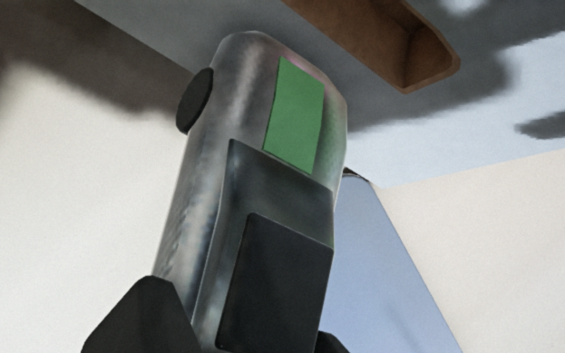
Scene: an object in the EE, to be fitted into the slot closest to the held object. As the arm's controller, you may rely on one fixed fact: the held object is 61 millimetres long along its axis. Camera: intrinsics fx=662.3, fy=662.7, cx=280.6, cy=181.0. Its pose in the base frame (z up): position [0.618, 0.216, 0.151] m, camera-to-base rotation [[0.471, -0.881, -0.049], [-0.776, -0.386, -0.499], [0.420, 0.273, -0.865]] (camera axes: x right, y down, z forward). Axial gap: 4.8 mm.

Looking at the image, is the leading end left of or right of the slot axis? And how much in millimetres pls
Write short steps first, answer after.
Leading end at (290, 57), slot at (380, 32)
Gap along the axis ≈ 4.8 mm
Pushed straight in, it lands at (296, 30)
Its miss has a component of 83.0 px left
Scale that way ≈ 7.01 px/mm
Offset = 83.0 / 7.01 = 11.8 mm
=> left, 11.8 mm
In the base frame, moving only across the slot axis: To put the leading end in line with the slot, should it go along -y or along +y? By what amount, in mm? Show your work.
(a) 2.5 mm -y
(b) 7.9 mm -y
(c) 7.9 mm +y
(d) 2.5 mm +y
Move right ≈ 11.8 mm, along [0.29, -0.82, 0.50]
Move farther from the camera ≈ -3.1 mm, along [-0.41, -0.58, -0.70]
y: 11.8 × -0.82 + -3.1 × -0.58 = -7.9 mm
=> b
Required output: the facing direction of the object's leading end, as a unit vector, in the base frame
[0.89, 0.02, -0.45]
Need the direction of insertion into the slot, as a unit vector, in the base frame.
[0.86, 0.00, -0.50]
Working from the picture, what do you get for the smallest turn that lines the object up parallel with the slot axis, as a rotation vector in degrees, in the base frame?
[-1, 4, -1]
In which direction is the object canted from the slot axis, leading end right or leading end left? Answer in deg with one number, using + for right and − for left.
1
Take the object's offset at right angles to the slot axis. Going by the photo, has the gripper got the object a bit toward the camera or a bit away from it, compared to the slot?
A bit away from the camera, 3.1 mm.
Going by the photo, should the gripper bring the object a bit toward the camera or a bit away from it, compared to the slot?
A bit toward the camera, 3.1 mm.
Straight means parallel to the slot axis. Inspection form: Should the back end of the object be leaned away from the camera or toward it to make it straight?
The back end should be leaned 4° toward the camera.
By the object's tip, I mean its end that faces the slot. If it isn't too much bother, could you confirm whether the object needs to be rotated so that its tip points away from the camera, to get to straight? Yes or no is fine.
Yes
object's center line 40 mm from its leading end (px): (220, 337)
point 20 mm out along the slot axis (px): (359, 158)
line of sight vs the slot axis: 53°
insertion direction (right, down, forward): [0.19, -0.90, 0.39]
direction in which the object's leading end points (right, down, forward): [0.22, -0.92, 0.33]
